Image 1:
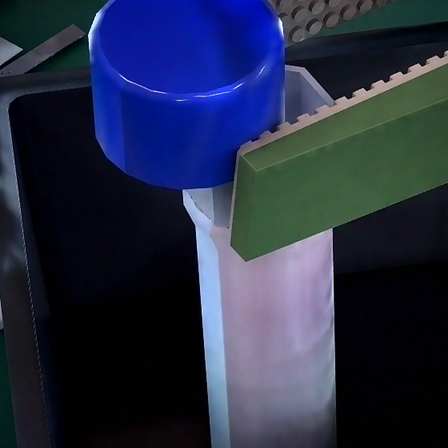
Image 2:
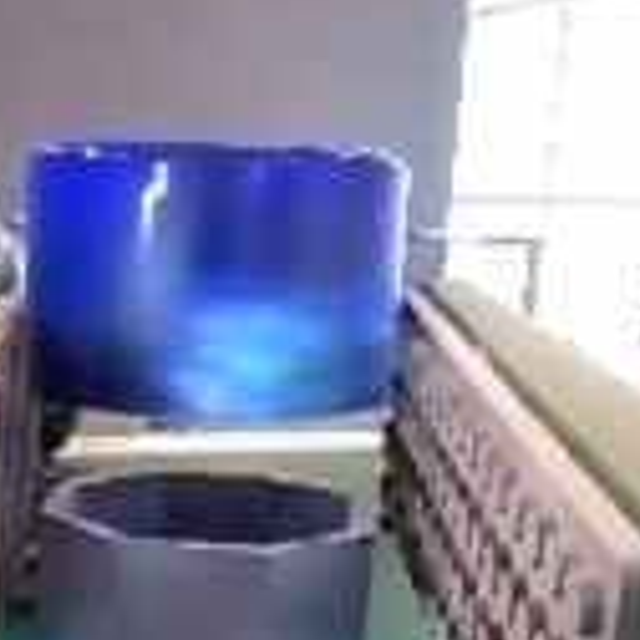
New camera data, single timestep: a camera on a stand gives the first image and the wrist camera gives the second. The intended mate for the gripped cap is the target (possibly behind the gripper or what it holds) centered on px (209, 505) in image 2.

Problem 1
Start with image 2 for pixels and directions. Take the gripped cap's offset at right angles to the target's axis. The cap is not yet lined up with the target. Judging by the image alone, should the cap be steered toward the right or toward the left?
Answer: Toward the right

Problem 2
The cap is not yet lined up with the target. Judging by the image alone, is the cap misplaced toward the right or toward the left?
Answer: Toward the left

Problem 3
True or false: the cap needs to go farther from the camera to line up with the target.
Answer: False
